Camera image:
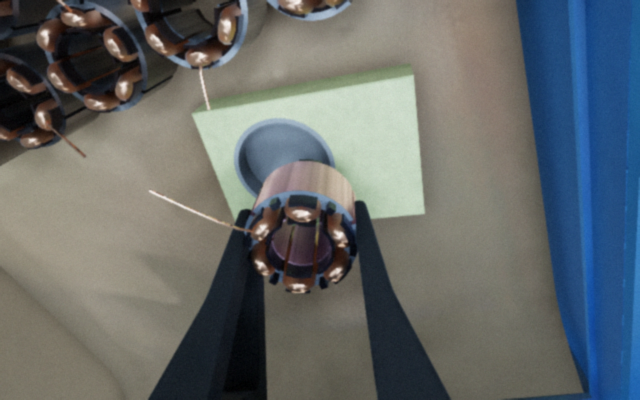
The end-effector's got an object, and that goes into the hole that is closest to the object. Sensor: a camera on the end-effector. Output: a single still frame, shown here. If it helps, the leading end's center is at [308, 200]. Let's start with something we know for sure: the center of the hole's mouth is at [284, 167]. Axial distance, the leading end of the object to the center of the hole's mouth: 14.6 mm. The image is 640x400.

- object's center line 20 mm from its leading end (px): [303, 228]
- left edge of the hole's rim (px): [239, 150]
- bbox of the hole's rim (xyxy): [238, 123, 330, 206]
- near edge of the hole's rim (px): [297, 126]
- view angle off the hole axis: 31°
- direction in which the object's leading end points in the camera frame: [0.05, -0.48, 0.88]
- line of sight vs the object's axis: 29°
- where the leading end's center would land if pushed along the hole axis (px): [313, 181]
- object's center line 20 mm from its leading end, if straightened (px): [298, 231]
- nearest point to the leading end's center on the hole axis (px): [275, 185]
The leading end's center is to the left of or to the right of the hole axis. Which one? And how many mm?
13.7 mm right
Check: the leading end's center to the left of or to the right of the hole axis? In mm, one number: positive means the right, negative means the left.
13.7
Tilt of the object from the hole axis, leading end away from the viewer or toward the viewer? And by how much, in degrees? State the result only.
6° away
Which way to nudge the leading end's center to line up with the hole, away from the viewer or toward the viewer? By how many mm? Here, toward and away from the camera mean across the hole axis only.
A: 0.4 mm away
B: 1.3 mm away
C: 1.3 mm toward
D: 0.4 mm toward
C
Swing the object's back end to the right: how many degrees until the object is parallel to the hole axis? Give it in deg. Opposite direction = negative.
-3
